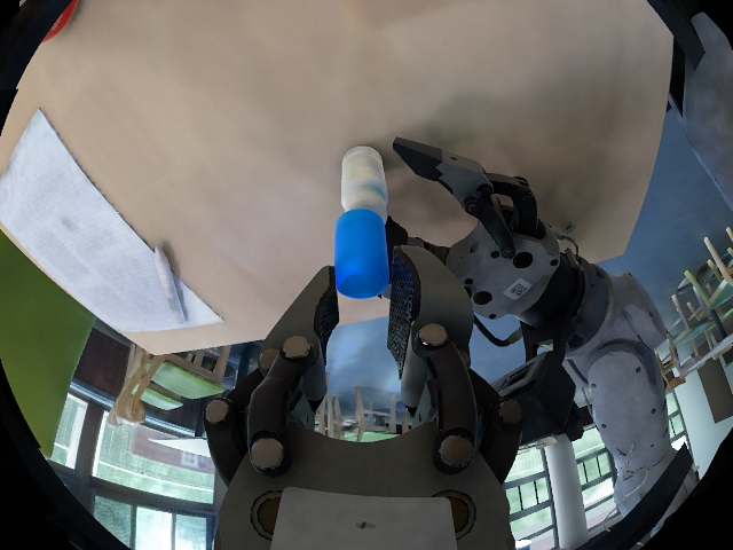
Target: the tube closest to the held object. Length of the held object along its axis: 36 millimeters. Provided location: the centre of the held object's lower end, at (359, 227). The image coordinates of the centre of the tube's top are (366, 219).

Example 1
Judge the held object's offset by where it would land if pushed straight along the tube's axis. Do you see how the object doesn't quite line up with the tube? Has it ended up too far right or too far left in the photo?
It's ended up too far left.
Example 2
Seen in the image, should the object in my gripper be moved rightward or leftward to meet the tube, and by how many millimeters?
Rightward, 3.4 mm
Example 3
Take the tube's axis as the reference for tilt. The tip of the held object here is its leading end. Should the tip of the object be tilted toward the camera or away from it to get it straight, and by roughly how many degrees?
Away from the camera, 2.9°
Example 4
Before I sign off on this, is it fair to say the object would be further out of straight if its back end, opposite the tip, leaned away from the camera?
Yes
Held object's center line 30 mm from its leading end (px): (361, 275)
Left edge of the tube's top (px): (344, 220)
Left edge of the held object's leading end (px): (335, 228)
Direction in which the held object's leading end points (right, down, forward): [-0.04, -0.80, 0.60]
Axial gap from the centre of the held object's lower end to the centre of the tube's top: 5.2 mm
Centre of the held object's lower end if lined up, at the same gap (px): (366, 226)
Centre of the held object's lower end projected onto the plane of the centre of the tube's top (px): (359, 220)
